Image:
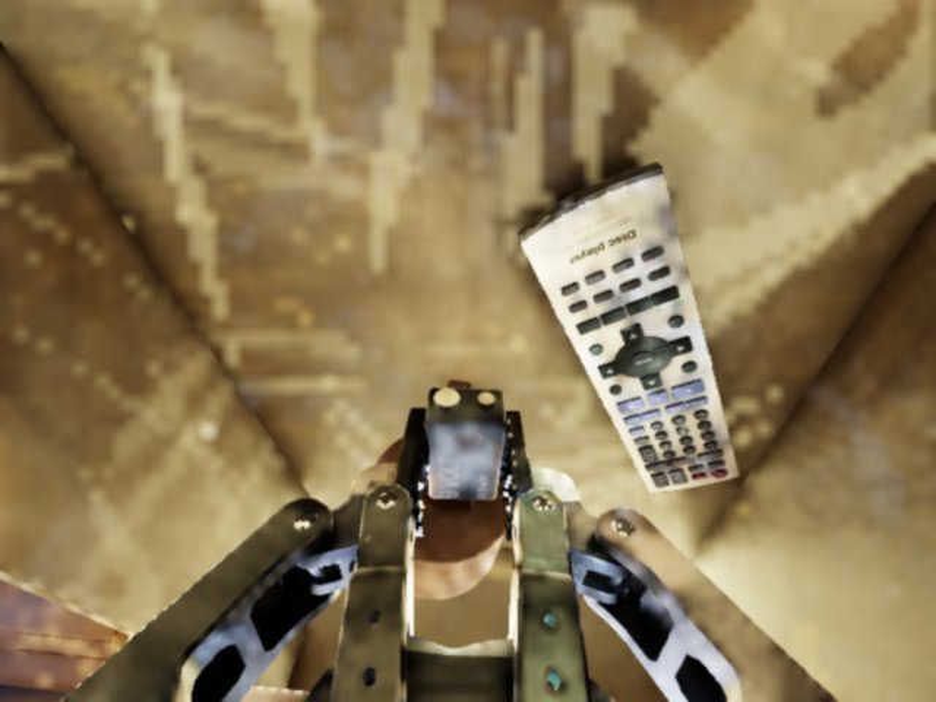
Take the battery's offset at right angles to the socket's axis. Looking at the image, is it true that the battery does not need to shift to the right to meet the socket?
Yes

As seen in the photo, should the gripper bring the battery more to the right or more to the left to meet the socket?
It should bring it more to the left.

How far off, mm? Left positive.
-7.8 mm

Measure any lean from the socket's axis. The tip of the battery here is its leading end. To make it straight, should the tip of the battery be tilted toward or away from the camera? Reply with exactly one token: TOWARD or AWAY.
AWAY

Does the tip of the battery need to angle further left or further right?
Further left

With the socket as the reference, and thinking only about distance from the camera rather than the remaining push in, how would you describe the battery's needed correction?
Further from the camera

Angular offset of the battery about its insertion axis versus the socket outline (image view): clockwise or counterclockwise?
counterclockwise
